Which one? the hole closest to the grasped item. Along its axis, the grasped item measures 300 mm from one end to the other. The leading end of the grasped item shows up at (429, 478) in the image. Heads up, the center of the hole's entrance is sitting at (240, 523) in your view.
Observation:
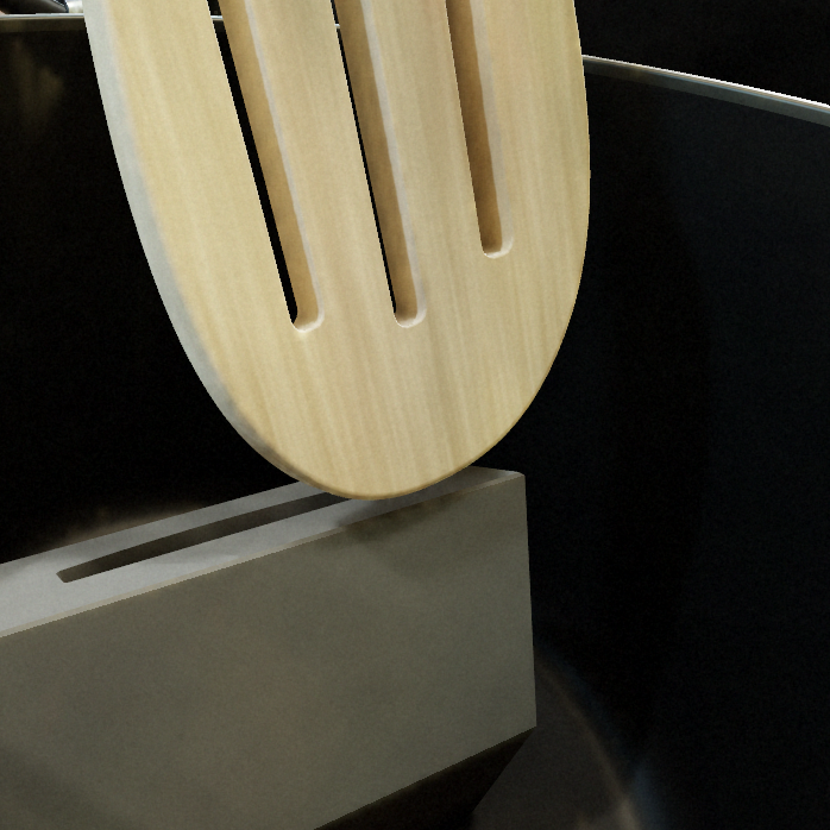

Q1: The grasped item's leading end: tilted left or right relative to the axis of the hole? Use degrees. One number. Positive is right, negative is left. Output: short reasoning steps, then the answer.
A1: Leading end at (429, 478)
50 mm back along its center line: (353, 46)
If it were straight, that would be at (390, 50)
The difference has a component of 44.5 px left
At about 9.53 px/mm, that's 44.5 / 9.53 = 4.7 mm
Its back end leans asin(4.7 / 50) = 5° that way, so its leading end points right
Answer: +5
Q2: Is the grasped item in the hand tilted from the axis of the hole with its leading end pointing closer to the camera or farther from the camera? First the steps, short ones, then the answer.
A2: If it were straight, the grasped item would be seen about 76° from end-on
It's seen about 68° from end-on
Its back end leans 76 - 68 = 8° closer to the camera, so its leading end points farther from the camera
Answer: Farther
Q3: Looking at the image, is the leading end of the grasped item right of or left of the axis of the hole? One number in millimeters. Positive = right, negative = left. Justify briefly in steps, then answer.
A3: Leading end at (429, 478), hole at (240, 523)
Gap along the axis ≈ 3.2 mm
Pushed straight in, it lands at (431, 501)
Its miss has a component of 192.2 px right
Scale that way ≈ 7.16 px/mm
Offset = 192.2 / 7.16 = 26.8 mm
Answer: +26.8
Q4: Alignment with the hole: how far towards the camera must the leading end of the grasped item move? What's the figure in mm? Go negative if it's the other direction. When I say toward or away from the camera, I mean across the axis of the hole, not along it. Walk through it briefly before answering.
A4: Leading end at (429, 478), hole at (240, 523)
Gap along the axis ≈ 3.2 mm
Pushed straight in, it lands at (431, 501)
Its miss has a component of 6.0 px closer to the camera
Scale that way ≈ 1.87 px/mm
Offset = 6.0 / 1.87 = 3.2 mm
Answer: -3.2
